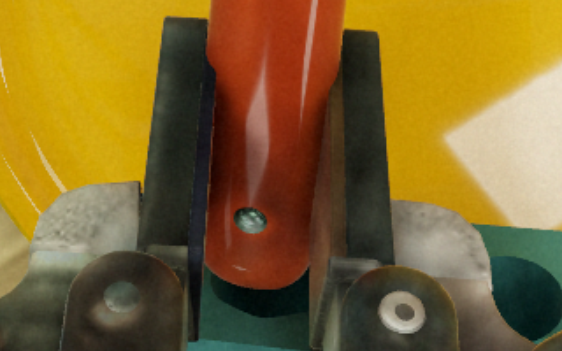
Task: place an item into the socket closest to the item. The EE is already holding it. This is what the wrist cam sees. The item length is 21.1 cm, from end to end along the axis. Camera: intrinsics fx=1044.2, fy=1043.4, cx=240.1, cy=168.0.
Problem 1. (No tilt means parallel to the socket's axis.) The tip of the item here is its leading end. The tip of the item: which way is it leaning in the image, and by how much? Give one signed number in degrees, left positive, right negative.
11°

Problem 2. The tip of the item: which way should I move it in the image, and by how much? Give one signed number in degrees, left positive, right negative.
-11°

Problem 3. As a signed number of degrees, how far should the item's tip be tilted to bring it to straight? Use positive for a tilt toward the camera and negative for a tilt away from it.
-5°

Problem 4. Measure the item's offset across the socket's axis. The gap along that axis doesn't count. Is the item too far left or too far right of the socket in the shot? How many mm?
Left, 3 mm

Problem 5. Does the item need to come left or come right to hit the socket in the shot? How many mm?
Right, 3 mm

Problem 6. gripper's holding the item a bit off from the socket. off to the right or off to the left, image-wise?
to the left
